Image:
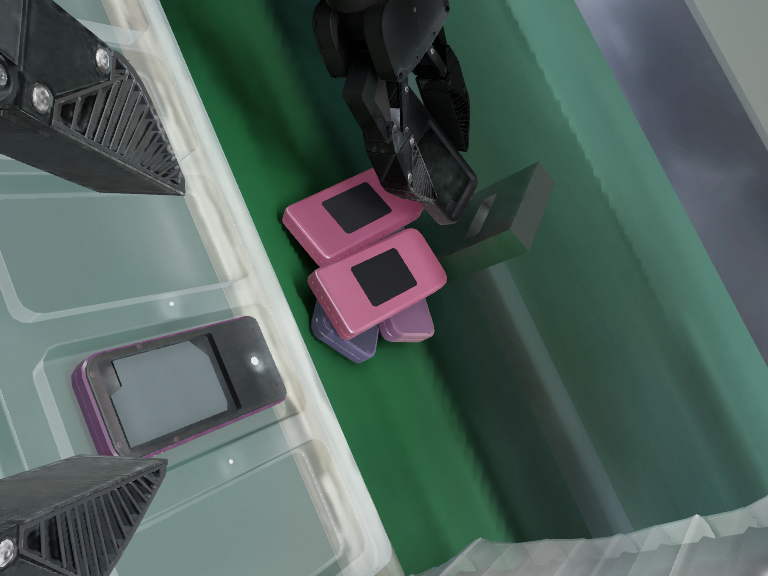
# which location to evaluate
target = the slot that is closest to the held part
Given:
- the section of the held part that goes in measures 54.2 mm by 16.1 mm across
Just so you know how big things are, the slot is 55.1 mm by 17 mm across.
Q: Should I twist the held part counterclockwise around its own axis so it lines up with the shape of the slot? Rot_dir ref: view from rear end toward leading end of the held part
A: yes
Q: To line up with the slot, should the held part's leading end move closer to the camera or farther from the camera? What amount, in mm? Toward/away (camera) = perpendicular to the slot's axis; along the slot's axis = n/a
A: Can't tell exactly from this view: probably between 1.0 mm closer and 9.0 mm farther. I'd look again from closer, or from another side.
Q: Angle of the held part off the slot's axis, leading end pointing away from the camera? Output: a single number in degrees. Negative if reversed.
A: 10
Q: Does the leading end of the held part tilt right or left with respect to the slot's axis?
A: left
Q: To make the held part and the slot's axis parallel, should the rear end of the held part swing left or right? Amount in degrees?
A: left, 2°
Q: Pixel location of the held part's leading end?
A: (462, 205)
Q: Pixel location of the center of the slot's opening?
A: (480, 215)
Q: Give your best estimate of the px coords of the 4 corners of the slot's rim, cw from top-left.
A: (482, 199), (497, 192), (478, 233), (463, 240)
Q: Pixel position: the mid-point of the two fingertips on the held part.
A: (440, 177)
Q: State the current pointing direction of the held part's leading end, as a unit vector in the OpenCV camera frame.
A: [0.60, 0.61, 0.51]
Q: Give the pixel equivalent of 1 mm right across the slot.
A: 1.2
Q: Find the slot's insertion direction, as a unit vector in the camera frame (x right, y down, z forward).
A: [0.66, 0.67, 0.34]
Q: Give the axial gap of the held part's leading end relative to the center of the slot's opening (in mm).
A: 19.5 mm
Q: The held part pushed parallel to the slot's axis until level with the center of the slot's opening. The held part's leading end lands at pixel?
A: (476, 221)
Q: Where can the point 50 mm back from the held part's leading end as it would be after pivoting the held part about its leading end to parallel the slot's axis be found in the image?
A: (423, 160)
